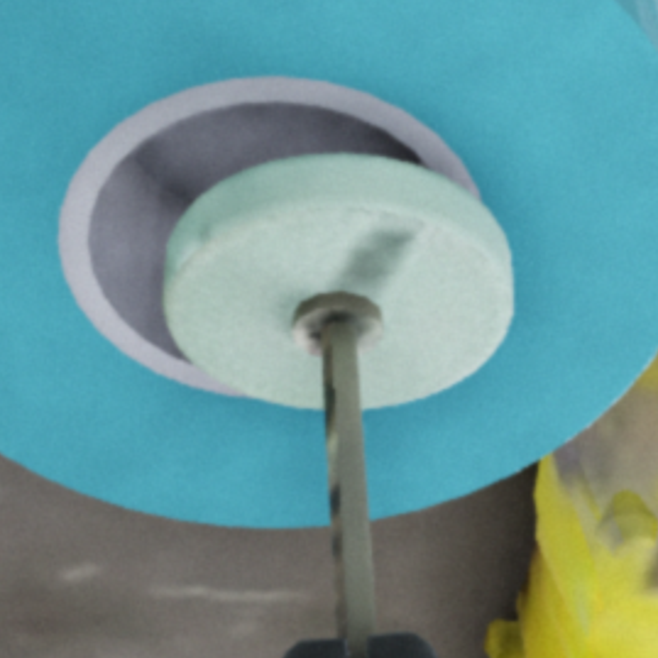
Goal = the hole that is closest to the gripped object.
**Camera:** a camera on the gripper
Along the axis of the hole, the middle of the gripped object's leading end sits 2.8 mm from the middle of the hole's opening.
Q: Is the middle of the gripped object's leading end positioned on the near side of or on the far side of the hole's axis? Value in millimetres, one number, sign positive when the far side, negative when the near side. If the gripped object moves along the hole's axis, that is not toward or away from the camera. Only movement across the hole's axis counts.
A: -2

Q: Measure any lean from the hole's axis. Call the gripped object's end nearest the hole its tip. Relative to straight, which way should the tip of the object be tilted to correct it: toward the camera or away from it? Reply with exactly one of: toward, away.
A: away

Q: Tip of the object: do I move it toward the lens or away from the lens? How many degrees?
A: Away from the lens, 11°
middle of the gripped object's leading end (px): (338, 259)
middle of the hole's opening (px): (273, 248)
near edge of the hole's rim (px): (272, 101)
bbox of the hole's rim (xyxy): [87, 101, 458, 379]
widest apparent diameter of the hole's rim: 371 px
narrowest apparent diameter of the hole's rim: 277 px
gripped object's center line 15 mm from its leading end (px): (337, 453)
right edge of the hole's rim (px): (459, 248)
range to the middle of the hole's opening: 13.8 cm
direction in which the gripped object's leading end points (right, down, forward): [0.00, -0.76, 0.65]
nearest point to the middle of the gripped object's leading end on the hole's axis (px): (273, 276)
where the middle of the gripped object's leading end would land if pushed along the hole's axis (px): (337, 231)
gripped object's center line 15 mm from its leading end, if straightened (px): (340, 425)
